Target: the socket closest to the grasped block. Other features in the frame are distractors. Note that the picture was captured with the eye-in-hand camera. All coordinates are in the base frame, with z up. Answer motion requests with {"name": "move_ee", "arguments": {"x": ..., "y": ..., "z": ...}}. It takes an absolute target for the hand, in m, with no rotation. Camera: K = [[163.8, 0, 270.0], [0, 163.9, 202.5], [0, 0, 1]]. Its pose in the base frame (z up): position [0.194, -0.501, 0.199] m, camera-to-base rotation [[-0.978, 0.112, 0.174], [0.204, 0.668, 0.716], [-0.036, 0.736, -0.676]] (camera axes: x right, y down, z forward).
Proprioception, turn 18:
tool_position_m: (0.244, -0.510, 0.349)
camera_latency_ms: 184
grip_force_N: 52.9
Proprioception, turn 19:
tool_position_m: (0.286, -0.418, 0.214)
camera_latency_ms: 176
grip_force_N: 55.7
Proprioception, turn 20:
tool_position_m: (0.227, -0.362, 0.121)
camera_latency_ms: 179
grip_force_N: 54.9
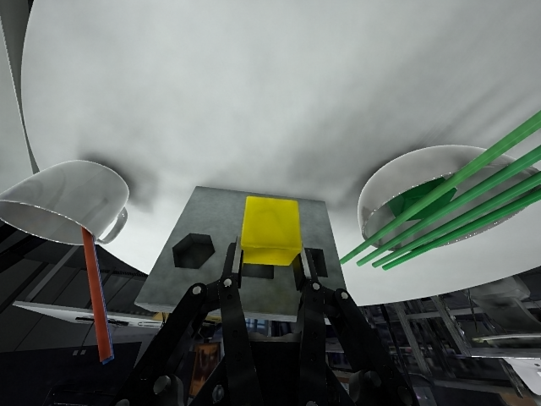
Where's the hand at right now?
(0.227, -0.362, 0.121)

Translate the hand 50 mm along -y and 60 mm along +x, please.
{"name": "move_ee", "arguments": {"x": 0.287, "y": -0.412, "z": 0.121}}
